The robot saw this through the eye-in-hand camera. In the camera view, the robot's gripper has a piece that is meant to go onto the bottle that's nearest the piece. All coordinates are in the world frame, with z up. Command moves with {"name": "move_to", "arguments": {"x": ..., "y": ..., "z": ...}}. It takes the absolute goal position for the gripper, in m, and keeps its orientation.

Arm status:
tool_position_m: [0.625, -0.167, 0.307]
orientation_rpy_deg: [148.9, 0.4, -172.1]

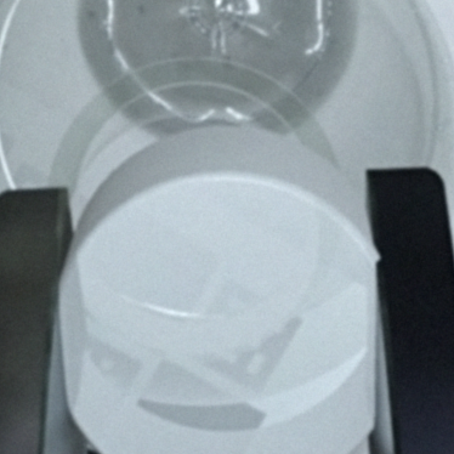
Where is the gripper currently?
[0.625, -0.167, 0.307]
